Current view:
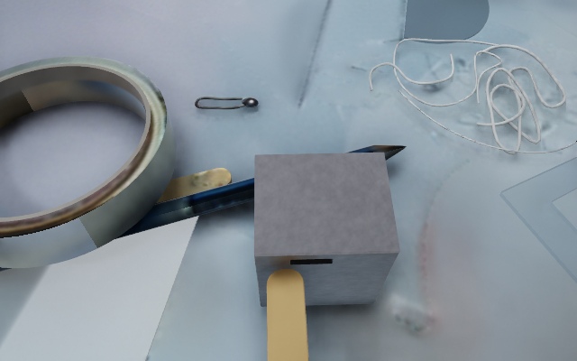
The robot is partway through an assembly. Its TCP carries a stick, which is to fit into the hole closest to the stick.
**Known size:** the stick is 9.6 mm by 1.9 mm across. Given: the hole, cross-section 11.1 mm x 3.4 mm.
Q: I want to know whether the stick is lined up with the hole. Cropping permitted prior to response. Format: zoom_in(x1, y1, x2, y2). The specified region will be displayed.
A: zoom_in(220, 211, 370, 361)
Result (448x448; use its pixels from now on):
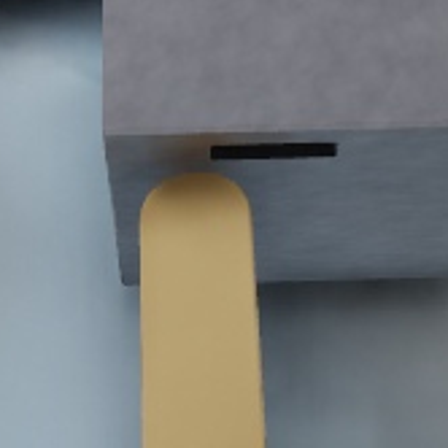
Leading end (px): (194, 177)
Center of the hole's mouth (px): (274, 151)
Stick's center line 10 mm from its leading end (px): (198, 284)
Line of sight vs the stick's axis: 62.1°
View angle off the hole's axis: 67.5°
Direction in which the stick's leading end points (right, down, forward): [-0.04, -0.79, 0.62]
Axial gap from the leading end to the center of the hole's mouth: 0.1 cm
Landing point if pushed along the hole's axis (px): (194, 167)
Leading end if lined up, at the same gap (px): (274, 161)
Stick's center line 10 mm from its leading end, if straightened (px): (197, 288)
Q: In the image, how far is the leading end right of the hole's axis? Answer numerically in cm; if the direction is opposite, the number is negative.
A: -0.7
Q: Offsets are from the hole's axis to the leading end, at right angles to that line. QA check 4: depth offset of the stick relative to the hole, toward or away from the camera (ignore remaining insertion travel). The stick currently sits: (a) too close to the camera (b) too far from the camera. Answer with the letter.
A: b
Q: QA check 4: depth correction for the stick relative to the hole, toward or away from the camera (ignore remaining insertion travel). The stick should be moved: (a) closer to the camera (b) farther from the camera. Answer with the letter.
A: a
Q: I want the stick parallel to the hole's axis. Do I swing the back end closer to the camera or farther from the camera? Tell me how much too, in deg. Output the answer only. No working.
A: 6.2° farther
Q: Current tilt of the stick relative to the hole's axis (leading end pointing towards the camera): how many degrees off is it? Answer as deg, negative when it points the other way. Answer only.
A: -6.2
